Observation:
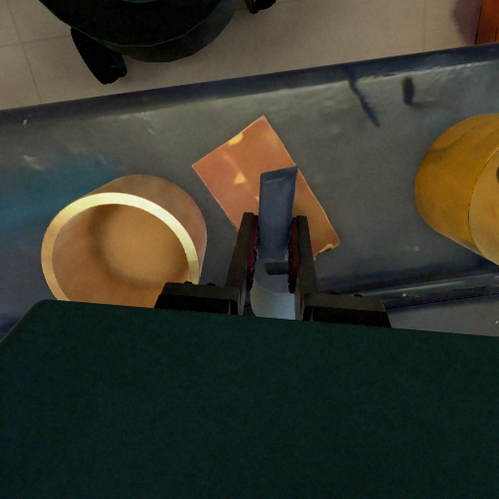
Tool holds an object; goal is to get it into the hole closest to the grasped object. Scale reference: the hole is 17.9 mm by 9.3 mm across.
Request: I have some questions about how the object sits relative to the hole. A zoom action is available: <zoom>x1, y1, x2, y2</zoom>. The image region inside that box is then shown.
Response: <zoom>190, 150, 360, 320</zoom>
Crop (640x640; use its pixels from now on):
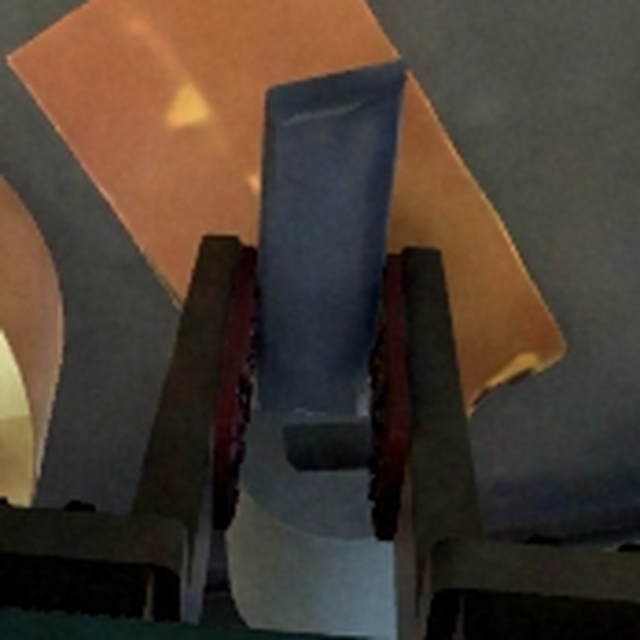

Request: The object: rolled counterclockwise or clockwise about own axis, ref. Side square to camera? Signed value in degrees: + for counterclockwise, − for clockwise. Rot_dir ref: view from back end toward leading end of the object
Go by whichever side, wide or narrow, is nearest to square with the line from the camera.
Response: 1

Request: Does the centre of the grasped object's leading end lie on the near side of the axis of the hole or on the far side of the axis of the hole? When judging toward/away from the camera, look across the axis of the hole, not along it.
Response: Near side

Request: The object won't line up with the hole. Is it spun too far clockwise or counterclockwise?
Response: It's spun 8° too far clockwise.

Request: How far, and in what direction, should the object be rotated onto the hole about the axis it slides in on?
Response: 8 degrees counterclockwise

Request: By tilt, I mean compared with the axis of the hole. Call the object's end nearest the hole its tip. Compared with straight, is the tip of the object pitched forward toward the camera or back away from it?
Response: The tip is pitched forward toward the camera.

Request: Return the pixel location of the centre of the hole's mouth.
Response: (343, 445)

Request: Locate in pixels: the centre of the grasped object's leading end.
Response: (308, 403)

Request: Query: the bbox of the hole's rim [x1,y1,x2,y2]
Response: [282, 419, 405, 472]

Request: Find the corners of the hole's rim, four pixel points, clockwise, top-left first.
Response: (282, 425), (397, 419), (405, 467), (287, 472)

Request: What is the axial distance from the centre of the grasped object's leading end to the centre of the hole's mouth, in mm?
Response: 13.7 mm

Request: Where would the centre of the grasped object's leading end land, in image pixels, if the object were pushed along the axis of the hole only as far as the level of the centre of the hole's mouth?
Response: (305, 461)

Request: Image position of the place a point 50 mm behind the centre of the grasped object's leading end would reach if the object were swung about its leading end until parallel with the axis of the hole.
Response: (325, 125)
